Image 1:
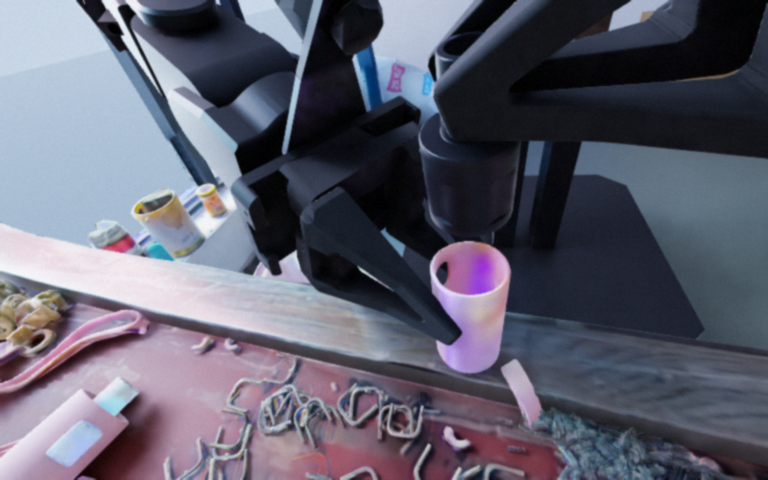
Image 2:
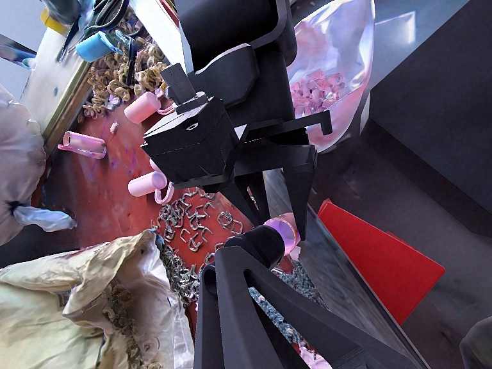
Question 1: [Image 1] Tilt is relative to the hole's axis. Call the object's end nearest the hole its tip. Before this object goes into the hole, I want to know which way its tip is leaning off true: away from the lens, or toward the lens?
Away from the lens
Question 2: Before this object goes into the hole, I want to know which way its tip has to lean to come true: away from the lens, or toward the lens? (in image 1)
Toward the lens
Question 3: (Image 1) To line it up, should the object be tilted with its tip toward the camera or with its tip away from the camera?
Tilt it 9.6° with its tip toward the camera.
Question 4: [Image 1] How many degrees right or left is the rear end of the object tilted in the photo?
1.6° left.
